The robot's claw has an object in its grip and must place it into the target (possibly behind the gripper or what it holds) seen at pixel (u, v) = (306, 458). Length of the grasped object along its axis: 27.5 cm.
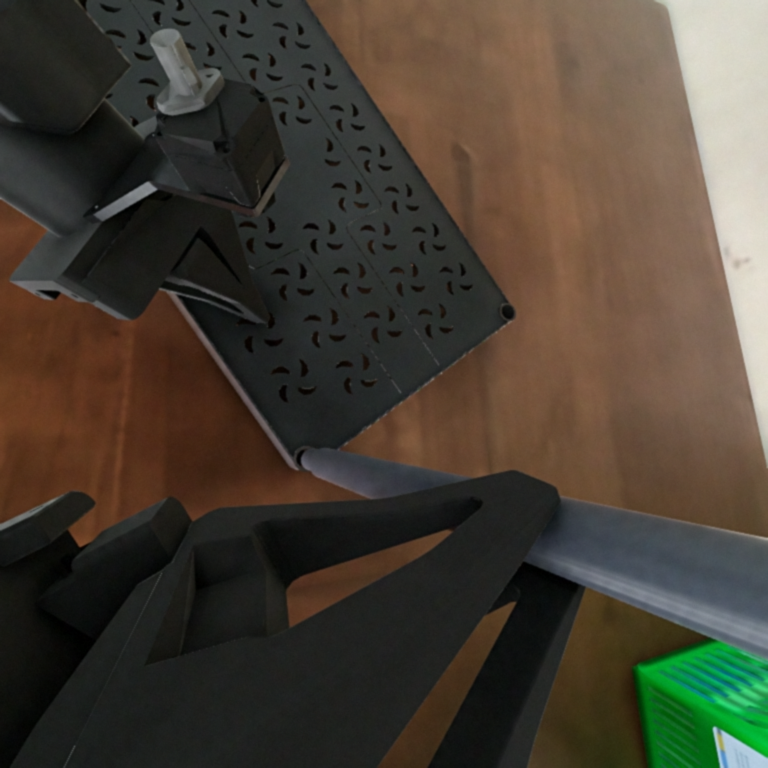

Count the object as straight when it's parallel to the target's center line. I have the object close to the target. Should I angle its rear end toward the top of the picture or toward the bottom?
Top

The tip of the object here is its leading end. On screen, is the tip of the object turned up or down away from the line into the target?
up

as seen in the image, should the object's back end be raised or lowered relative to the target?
it should be raised.

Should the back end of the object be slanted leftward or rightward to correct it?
It should be slanted leftward.
